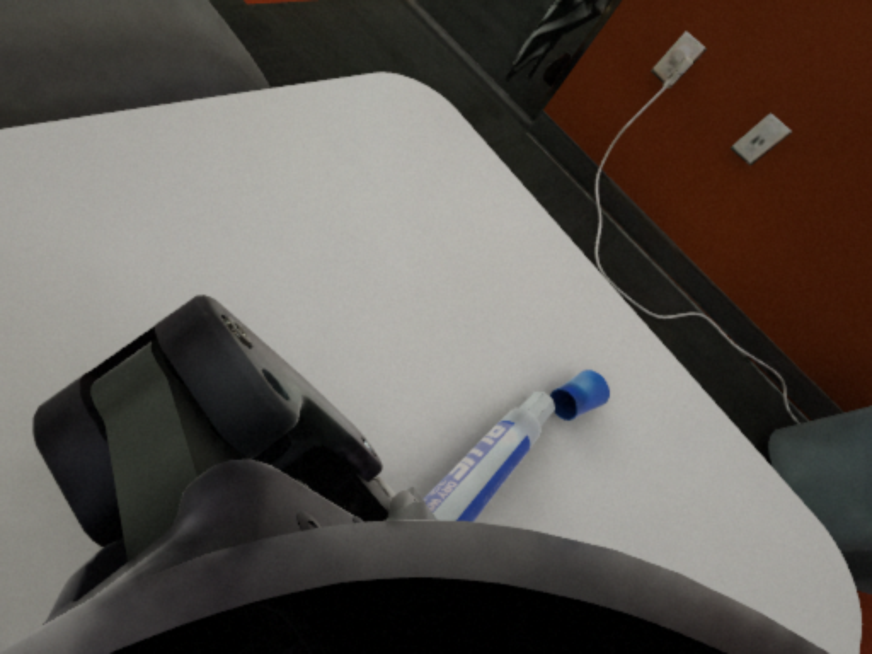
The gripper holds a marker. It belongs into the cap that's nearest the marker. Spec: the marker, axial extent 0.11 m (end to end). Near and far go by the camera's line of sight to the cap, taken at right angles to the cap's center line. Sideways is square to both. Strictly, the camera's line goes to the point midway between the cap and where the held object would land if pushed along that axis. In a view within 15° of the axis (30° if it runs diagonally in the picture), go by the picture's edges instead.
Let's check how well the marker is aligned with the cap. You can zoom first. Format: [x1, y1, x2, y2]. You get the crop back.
[450, 330, 630, 510]
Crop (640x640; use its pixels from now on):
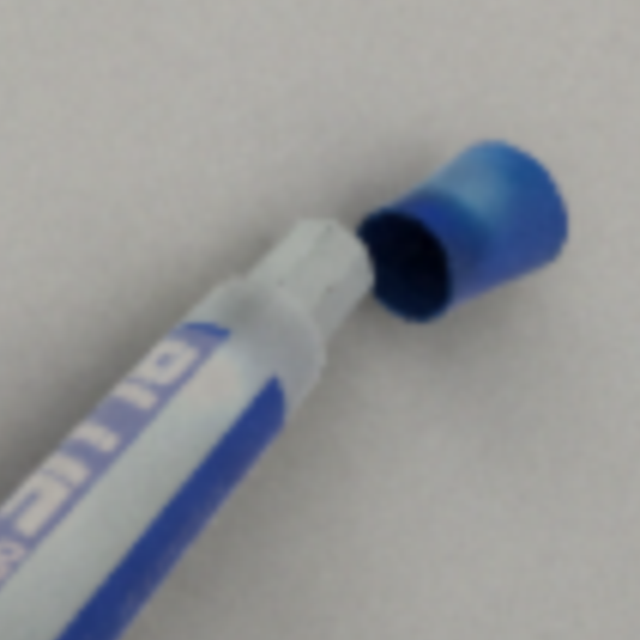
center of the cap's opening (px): [403, 265]
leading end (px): [327, 262]
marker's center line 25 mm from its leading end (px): [241, 361]
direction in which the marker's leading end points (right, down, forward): [0.59, -0.35, 0.73]
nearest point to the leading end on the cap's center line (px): [366, 286]
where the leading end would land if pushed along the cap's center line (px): [364, 242]
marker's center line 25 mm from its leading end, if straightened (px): [195, 334]
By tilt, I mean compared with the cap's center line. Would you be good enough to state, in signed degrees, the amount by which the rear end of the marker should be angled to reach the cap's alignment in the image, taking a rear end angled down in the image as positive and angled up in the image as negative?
-12°
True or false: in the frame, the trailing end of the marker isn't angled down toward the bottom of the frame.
False
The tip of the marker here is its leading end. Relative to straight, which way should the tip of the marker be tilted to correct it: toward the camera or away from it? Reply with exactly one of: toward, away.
toward
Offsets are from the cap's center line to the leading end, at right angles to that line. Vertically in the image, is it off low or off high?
High
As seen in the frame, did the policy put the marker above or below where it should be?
Above
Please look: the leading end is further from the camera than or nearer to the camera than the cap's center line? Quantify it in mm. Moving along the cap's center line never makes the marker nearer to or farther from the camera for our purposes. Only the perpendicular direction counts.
further, 4.0 mm
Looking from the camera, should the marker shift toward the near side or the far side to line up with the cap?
Near side
